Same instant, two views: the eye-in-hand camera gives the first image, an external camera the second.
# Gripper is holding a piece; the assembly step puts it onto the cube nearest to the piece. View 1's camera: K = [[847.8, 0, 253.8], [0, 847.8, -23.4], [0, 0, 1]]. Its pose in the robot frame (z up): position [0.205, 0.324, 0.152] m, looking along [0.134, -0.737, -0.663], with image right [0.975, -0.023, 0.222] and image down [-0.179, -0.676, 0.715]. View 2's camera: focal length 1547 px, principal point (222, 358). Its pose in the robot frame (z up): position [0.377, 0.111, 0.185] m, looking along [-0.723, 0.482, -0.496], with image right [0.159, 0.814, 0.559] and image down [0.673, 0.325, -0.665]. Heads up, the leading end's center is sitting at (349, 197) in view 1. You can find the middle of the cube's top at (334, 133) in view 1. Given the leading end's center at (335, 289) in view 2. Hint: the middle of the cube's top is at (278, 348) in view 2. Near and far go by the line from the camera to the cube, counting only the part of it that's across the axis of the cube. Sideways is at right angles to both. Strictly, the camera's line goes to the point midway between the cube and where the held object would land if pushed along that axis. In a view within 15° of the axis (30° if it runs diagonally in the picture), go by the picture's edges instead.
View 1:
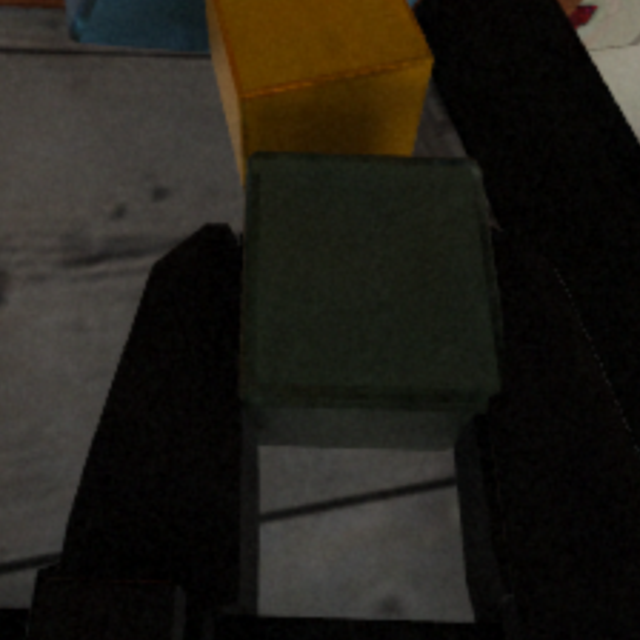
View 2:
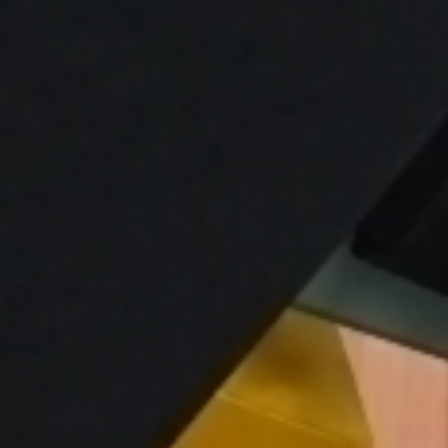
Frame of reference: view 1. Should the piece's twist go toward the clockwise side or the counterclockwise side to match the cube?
counterclockwise
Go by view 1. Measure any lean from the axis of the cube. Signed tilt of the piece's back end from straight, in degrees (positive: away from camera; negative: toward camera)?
+2.4°
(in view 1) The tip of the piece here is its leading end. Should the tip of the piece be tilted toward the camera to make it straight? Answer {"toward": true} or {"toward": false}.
{"toward": false}
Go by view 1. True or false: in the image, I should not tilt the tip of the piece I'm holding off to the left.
False
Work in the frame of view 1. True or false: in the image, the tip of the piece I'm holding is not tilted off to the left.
True
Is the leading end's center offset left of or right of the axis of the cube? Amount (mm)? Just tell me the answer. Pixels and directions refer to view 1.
Left, 1 mm
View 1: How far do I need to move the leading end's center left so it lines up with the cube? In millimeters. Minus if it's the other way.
-1
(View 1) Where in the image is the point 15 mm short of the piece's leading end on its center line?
(354, 310)
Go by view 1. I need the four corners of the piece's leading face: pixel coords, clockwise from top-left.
(247, 144), (482, 153), (432, 240), (242, 232)
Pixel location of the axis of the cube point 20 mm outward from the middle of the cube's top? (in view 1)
(377, 260)
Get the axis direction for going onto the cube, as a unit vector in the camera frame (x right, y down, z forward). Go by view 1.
[-0.22, -0.72, 0.66]
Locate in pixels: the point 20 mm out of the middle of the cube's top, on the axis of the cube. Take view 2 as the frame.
(370, 242)
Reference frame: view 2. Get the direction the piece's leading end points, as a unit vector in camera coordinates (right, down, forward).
[-0.42, 0.84, 0.34]
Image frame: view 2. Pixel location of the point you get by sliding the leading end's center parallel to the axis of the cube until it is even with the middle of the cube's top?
(285, 346)
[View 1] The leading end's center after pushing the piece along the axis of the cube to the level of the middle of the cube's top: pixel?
(327, 129)
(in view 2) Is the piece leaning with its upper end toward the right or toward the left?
Its upper end is leaning toward the left.
